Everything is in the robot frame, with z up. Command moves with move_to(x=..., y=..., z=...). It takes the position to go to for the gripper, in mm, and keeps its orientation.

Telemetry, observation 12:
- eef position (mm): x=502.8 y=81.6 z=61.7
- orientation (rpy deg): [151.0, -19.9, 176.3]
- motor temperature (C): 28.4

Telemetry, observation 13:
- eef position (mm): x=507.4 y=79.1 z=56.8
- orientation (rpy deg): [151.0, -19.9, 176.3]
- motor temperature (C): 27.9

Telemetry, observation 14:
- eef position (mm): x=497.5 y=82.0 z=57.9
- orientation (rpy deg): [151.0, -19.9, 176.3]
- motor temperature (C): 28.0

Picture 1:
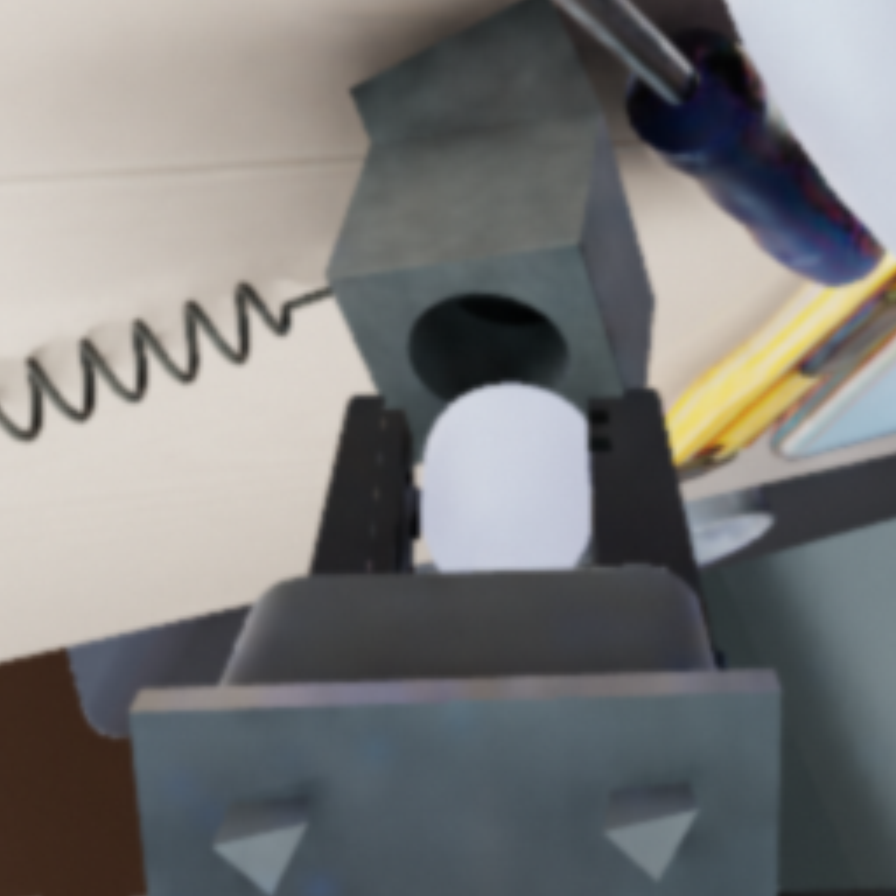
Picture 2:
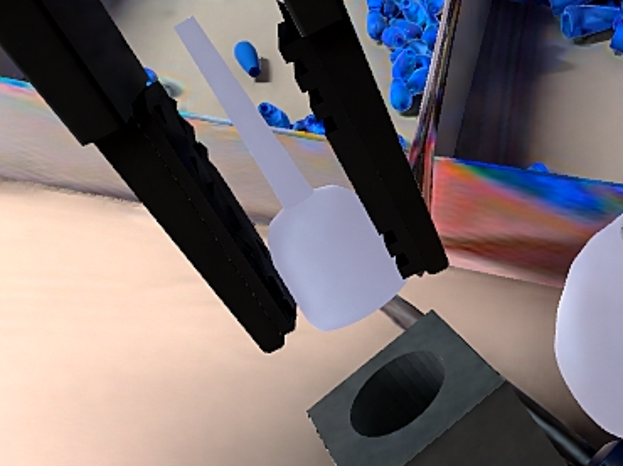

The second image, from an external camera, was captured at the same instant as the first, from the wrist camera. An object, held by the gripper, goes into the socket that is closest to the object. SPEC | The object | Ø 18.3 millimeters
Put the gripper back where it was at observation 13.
move_to(x=507.4, y=79.1, z=56.8)
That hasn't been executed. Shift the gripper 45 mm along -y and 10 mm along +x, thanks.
move_to(x=507.5, y=37.0, z=57.9)
